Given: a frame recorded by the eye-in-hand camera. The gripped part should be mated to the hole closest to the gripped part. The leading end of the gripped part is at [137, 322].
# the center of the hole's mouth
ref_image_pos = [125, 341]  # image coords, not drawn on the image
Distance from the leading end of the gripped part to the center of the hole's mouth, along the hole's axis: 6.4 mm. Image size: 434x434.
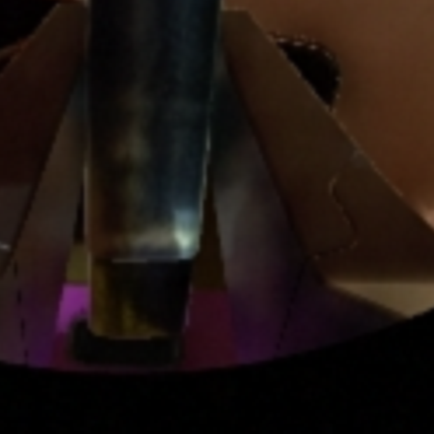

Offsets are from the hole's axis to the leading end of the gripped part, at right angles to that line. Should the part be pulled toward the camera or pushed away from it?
pushed
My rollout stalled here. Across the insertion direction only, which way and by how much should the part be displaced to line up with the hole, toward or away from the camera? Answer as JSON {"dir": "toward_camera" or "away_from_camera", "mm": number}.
{"dir": "away_from_camera", "mm": 2.2}
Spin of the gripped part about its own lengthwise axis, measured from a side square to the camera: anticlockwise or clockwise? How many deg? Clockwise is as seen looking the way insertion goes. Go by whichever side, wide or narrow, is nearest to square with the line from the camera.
Anticlockwise, 5°
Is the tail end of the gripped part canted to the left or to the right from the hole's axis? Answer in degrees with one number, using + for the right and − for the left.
0
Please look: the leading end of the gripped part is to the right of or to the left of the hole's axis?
Right
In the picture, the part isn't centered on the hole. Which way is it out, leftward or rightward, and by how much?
Rightward, 1.9 mm
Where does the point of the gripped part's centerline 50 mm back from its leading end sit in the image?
[151, 35]
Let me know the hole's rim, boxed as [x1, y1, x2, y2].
[72, 317, 177, 366]
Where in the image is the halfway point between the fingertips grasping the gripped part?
[141, 38]
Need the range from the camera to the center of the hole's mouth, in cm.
15.4 cm
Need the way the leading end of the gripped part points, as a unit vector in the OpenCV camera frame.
[-0.05, 0.78, 0.62]
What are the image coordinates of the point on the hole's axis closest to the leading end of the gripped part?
[126, 313]
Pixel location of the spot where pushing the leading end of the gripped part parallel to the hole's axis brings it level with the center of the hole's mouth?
[136, 350]
